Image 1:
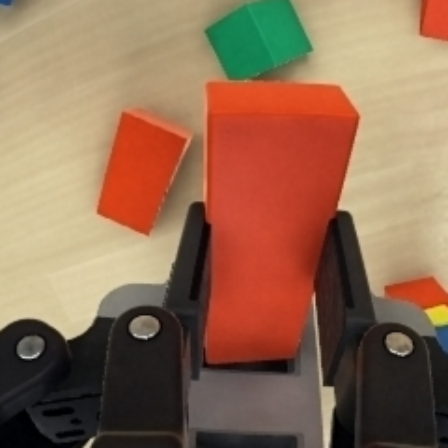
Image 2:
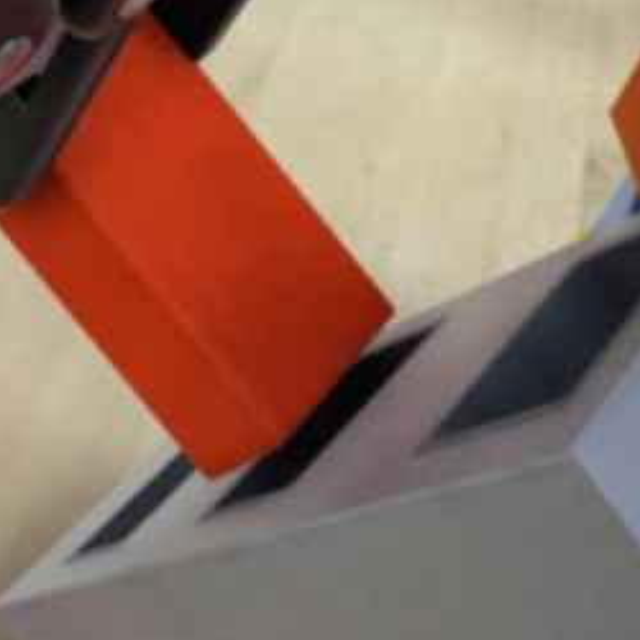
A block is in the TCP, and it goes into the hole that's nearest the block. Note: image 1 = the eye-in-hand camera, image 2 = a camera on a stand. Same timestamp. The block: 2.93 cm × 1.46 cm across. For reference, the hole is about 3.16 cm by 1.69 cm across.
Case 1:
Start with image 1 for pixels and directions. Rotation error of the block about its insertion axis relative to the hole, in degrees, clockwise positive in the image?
-8
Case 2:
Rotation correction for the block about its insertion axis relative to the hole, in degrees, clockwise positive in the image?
+8
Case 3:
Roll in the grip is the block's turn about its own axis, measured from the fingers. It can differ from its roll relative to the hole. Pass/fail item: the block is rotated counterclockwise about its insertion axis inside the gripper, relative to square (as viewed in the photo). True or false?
True
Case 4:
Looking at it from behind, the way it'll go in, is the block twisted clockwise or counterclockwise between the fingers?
counterclockwise
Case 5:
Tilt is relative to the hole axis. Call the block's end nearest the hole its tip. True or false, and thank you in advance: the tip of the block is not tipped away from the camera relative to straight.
True
